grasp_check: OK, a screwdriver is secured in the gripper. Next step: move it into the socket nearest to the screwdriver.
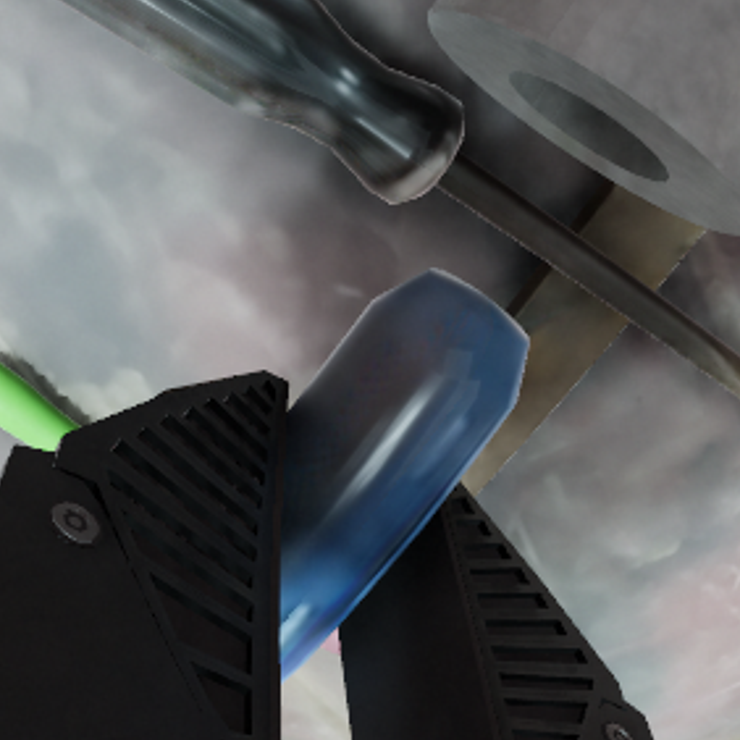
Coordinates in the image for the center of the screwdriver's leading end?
(486, 296)
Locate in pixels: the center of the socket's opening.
(588, 127)
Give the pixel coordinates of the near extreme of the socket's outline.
(599, 109)
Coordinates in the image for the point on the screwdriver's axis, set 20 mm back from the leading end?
(397, 413)
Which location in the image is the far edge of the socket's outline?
(578, 142)
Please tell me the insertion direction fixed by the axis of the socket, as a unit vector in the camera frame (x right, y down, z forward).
[0.56, -0.83, -0.04]
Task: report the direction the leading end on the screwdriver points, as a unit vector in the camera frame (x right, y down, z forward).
[0.58, -0.79, -0.20]
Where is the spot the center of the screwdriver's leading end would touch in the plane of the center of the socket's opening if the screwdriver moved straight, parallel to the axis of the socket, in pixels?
(597, 128)
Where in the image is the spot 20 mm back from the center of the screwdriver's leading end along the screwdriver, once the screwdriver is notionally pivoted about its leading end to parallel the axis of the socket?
(400, 423)
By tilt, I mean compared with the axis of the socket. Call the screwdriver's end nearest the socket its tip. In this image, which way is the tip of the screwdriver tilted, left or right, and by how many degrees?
Right, 3.0 degrees
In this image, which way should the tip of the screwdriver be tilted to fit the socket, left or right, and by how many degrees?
Left, 3.0 degrees
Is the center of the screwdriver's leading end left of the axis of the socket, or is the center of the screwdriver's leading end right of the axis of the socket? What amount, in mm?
1.1 mm right
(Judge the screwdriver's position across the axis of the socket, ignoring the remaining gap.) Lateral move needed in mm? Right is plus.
-1.1 mm
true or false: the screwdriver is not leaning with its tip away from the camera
true
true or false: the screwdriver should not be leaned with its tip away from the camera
false
